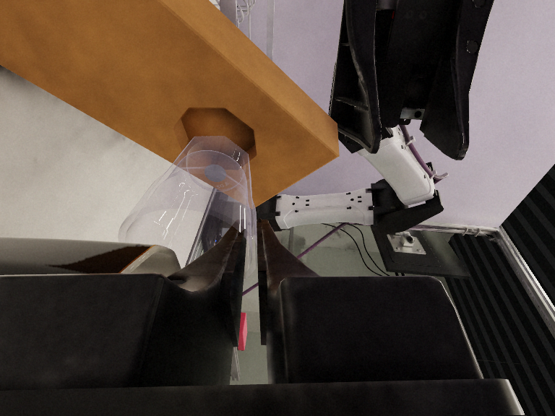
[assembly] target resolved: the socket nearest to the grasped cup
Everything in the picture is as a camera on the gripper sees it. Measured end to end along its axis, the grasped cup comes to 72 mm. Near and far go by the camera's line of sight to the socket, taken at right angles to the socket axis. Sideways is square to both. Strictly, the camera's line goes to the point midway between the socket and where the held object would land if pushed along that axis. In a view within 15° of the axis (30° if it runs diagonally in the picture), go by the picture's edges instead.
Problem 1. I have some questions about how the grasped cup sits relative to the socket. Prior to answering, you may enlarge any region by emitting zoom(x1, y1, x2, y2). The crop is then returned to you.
zoom(90, 80, 330, 320)
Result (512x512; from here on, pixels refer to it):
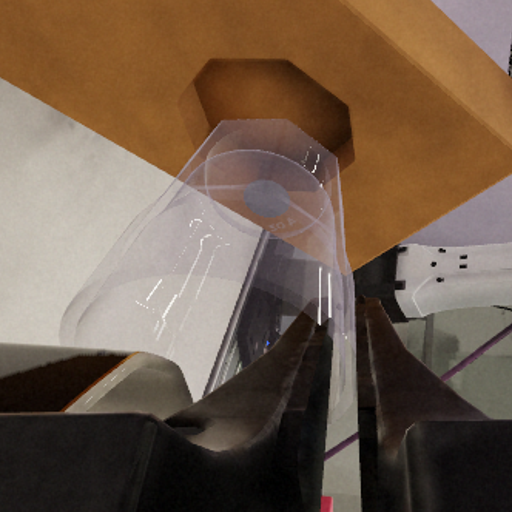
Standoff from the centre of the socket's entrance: 7 mm
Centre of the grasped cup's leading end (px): (268, 183)
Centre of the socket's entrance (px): (268, 132)
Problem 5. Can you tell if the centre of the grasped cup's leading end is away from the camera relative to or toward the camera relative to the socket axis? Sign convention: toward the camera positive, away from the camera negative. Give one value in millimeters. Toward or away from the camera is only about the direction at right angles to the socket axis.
-13
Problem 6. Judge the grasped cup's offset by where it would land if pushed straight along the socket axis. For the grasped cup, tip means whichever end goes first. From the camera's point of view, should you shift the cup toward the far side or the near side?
The near side
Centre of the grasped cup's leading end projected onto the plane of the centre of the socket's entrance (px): (273, 166)
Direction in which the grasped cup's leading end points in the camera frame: [0.01, -0.68, 0.73]
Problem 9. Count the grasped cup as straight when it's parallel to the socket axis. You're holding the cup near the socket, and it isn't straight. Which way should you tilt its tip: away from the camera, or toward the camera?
toward
